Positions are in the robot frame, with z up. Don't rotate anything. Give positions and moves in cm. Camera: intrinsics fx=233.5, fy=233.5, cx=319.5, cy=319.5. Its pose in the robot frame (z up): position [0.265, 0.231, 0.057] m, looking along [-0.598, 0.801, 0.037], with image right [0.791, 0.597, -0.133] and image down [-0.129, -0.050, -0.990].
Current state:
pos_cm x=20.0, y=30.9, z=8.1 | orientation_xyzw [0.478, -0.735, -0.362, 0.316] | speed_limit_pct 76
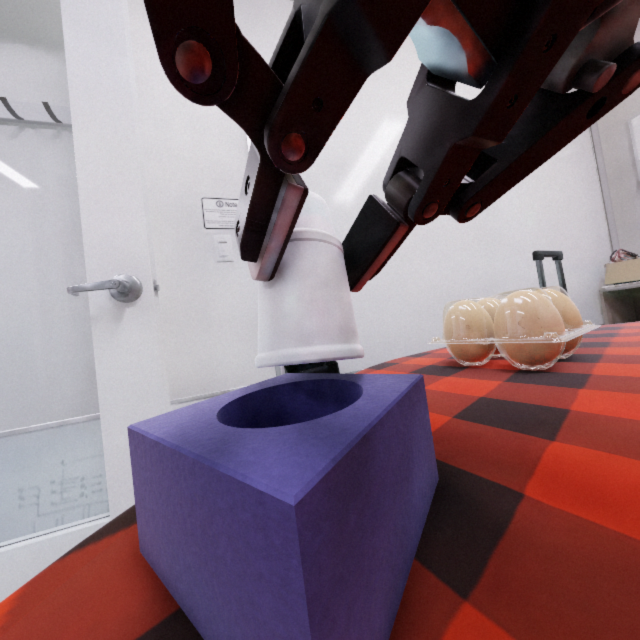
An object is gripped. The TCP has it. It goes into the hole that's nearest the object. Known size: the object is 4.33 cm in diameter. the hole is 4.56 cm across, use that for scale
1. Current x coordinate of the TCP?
20.0 cm
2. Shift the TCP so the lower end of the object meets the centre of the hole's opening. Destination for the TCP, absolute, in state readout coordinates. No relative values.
x=20.6, y=29.1, z=7.3
